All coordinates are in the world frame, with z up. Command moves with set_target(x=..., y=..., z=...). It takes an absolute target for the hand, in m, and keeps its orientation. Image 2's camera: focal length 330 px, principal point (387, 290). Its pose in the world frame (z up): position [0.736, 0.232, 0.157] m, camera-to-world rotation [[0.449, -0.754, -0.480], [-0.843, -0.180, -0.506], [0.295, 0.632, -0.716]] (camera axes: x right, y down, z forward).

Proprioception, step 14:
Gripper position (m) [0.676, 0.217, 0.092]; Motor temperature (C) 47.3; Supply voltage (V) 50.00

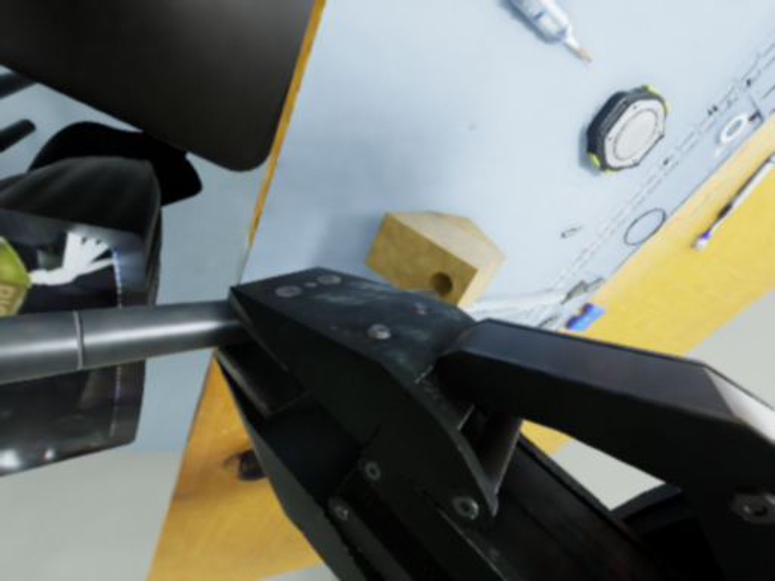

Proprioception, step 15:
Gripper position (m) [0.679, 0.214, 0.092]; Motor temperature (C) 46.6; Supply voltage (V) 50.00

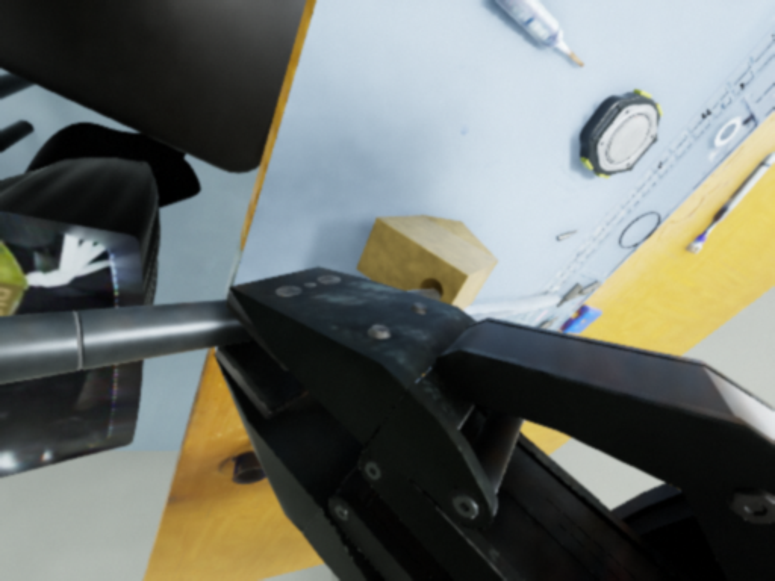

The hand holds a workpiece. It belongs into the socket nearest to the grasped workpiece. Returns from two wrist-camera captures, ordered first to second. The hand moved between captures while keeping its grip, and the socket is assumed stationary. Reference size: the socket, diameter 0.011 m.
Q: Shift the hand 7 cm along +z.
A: set_target(x=0.679, y=0.214, z=0.162)
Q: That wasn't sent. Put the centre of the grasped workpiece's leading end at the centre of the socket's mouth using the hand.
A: set_target(x=0.678, y=0.212, z=0.086)
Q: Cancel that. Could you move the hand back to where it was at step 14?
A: set_target(x=0.676, y=0.217, z=0.092)
